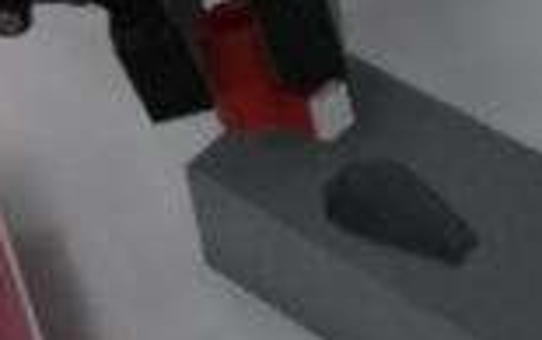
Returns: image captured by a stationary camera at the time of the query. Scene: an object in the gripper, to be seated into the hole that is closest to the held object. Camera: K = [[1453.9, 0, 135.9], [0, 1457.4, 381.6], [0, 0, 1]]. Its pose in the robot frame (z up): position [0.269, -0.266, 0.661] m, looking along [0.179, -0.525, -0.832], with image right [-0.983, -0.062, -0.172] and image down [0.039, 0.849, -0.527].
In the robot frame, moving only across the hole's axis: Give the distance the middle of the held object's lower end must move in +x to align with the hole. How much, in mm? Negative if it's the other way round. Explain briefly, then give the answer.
Move right ≈ 14.4 mm, along [-1.00, -0.05, 0.00]
Move away from the camera ≈ -11.6 mm, along [0.05, -1.00, 0.00]
x: 14.4 × -1.0 + -11.6 × 0.05 = -15.0 mm
So: -15.0
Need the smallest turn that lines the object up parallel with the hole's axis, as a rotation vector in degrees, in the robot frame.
[-16, -10, 0]
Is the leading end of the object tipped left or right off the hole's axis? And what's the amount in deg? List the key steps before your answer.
Leading end at (285, 115)
10 mm back along its center line: (267, 51)
If it were straight, that would be at (279, 63)
The difference has a component of 11.7 px left
At about 7.64 px/mm, that's 11.7 / 7.64 = 1.5 mm
Its rear end leans asin(1.5 / 10) = 9° that way, so its leading end points right
So: right, 9°
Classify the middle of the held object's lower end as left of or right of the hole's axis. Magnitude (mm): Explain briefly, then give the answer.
Leading end at (285, 115), hole at (401, 213)
Gap along the axis ≈ 9.1 mm
Pushed straight in, it lands at (291, 159)
Its miss has a component of 104.8 px left
Scale that way ≈ 7.28 px/mm
Offset = 104.8 / 7.28 = 14.4 mm
So: left, 14.4 mm
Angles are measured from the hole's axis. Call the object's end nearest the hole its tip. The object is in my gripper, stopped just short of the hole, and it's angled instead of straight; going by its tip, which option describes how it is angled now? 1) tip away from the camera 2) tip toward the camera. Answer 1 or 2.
2
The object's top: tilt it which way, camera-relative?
Toward the camera.
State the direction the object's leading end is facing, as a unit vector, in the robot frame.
[-0.17, 0.27, -0.95]
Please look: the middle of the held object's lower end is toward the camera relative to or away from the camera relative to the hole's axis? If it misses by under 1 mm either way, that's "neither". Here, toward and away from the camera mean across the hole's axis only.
away
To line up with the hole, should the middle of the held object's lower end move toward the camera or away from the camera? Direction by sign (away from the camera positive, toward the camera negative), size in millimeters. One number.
-11.6
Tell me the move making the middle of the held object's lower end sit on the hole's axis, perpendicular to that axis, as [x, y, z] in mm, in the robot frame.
[-15.0, 10.8, 0.0]
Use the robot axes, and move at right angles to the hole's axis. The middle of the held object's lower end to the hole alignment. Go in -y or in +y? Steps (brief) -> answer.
Move right ≈ 14.4 mm, along [-1.00, -0.05, 0.00]
Move away from the camera ≈ -11.6 mm, along [0.05, -1.00, 0.00]
y: 14.4 × -0.05 + -11.6 × -1.0 = 10.9 mm
So: +y
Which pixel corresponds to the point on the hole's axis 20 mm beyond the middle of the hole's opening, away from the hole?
(397, 112)
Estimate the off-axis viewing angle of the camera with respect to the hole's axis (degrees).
38°
